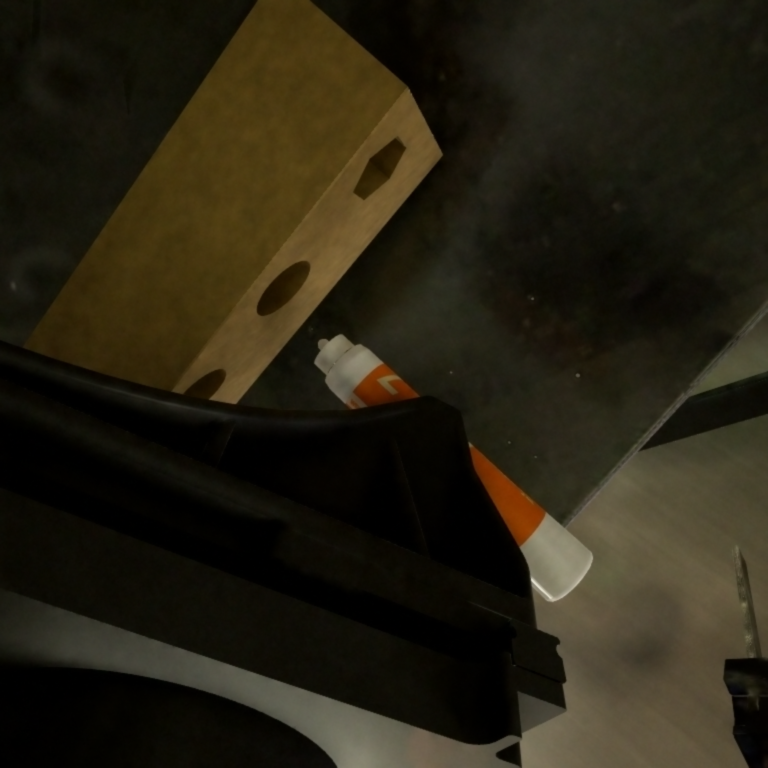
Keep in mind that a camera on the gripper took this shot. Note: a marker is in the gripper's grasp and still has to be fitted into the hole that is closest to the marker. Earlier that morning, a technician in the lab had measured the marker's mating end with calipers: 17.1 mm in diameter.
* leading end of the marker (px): [319, 340]
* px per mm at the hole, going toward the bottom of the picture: 3.2
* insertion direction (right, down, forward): [-0.72, -0.69, 0.11]
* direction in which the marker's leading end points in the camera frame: [-0.72, -0.68, 0.15]
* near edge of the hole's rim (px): [274, 279]
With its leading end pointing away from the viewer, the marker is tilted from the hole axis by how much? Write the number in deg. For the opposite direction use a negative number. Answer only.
2.4
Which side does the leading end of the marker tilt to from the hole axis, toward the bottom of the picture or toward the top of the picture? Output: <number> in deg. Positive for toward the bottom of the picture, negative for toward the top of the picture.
0.8
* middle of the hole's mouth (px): [284, 288]
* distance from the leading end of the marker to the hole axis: 3.9 mm
